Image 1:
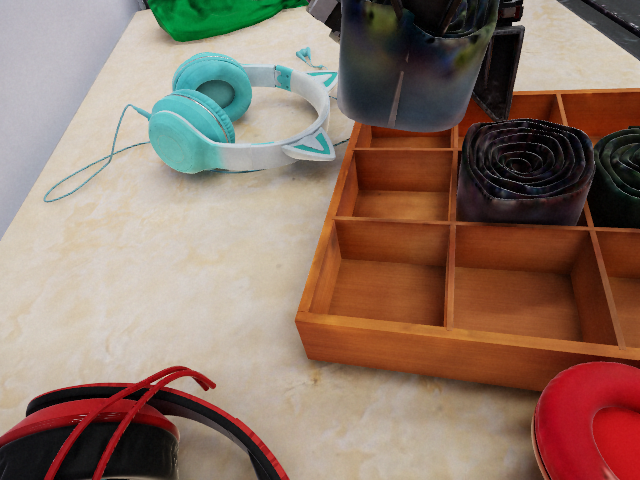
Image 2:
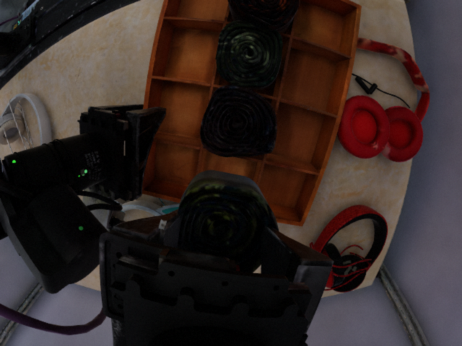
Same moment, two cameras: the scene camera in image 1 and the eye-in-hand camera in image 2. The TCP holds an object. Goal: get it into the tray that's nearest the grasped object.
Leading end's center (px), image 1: (401, 93)
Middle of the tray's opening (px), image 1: (396, 182)
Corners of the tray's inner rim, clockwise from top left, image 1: (353, 150), (453, 150), (451, 221), (334, 216)
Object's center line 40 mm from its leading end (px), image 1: (414, 31)
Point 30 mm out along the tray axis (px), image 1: (395, 149)
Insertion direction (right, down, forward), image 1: [0.15, 0.68, 0.72]
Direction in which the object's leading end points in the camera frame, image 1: [-0.02, 0.62, 0.79]
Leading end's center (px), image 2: (223, 209)
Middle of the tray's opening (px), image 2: (226, 183)
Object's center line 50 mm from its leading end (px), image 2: (222, 231)
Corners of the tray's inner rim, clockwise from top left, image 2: (202, 150), (262, 162), (248, 213), (195, 202)
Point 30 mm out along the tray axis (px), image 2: (224, 193)
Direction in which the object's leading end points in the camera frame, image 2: [-0.03, -0.20, 0.98]
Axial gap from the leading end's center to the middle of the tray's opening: 74.5 mm
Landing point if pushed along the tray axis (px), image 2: (228, 180)
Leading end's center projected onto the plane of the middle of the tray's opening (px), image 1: (403, 183)
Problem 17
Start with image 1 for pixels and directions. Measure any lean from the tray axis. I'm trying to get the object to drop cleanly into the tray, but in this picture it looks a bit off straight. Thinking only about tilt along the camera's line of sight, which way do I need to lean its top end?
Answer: Away from the camera
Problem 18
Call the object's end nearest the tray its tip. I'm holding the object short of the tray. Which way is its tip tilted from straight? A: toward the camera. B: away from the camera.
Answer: B
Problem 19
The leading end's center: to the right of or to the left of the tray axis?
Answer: Right
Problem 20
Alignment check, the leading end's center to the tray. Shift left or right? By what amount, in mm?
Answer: Left, 5.0 mm
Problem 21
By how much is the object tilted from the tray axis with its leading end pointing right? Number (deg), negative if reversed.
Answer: -10.7
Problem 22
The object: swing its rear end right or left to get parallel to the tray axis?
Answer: Left
